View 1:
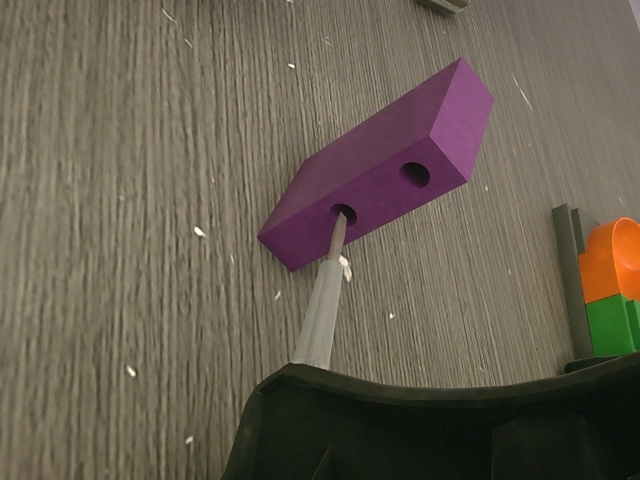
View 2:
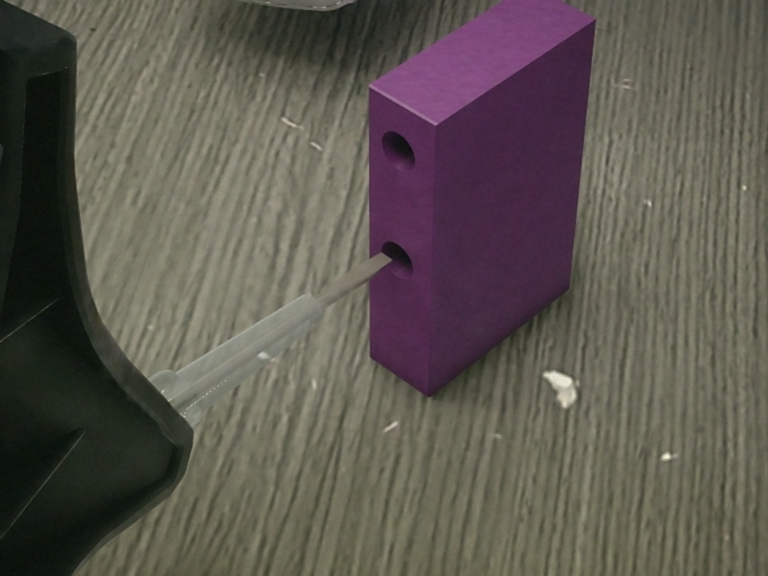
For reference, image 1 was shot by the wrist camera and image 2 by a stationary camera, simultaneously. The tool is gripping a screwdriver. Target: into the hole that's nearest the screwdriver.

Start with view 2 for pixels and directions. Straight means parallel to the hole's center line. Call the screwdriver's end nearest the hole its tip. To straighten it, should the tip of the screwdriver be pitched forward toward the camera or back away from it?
The tip should be pitched forward toward the camera.

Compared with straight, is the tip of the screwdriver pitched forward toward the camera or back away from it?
The tip is pitched back away from the camera.

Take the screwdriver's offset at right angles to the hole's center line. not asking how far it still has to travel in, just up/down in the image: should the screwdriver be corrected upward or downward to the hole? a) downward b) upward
a

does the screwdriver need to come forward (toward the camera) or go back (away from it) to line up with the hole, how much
back, 0.9 mm

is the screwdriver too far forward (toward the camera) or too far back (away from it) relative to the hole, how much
too far forward, 0.9 mm

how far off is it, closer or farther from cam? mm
closer, 0.9 mm
